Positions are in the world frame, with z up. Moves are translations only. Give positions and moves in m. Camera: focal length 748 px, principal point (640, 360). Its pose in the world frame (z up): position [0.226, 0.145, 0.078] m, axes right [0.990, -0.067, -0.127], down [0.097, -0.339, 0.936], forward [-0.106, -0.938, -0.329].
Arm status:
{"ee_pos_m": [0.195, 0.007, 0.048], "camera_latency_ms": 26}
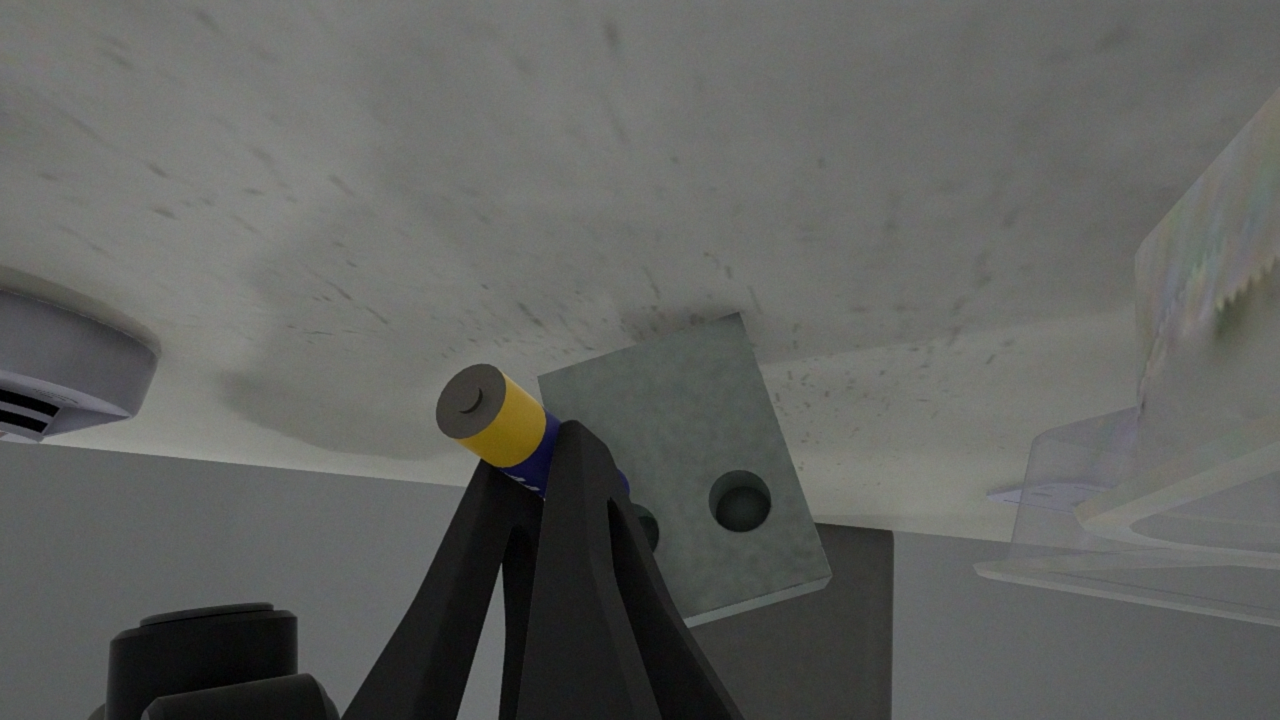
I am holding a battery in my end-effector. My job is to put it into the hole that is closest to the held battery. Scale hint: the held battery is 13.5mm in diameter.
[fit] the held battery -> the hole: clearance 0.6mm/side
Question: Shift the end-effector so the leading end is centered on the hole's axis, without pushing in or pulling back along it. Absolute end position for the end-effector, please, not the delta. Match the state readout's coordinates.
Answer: [0.197, 0.007, 0.053]
